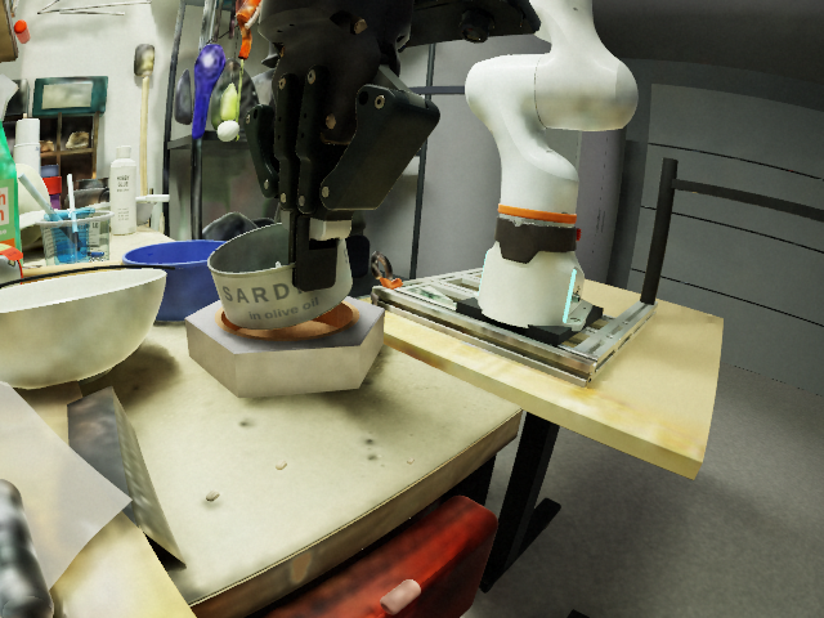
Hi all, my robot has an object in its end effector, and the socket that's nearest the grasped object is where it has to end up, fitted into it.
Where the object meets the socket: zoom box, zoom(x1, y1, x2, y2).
zoom(160, 190, 410, 440)
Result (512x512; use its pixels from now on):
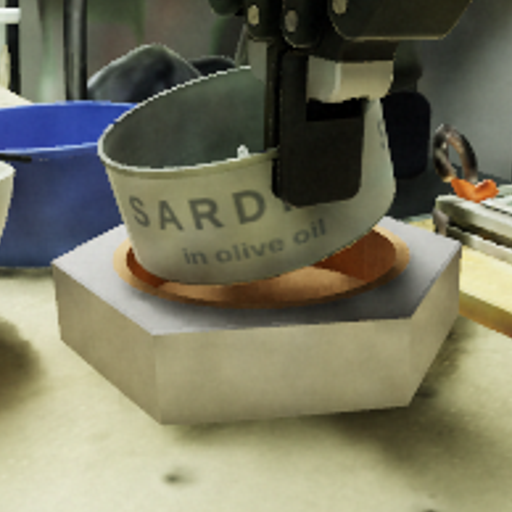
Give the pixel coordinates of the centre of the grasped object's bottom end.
(263, 214)
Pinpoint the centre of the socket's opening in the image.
(261, 250)
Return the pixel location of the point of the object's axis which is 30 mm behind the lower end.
(241, 122)
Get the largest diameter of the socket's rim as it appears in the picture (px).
271 px
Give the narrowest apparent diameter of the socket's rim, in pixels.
91 px
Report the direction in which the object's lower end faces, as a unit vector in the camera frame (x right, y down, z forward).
[0.09, 0.86, 0.49]
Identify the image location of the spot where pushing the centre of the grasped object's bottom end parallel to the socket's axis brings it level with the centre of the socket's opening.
(264, 249)
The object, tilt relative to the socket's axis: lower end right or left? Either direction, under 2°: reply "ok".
Right
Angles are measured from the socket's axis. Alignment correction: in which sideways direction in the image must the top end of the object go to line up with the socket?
Right
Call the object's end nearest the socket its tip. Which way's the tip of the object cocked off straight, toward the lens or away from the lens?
Away
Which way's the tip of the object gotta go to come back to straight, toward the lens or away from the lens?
Toward
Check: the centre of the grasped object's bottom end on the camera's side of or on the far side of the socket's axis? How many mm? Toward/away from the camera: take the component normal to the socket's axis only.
Hard to tell from this view: probably between 4.0 mm to the camera's side and 7.0 mm to the far side. A closer look or another angle would help.
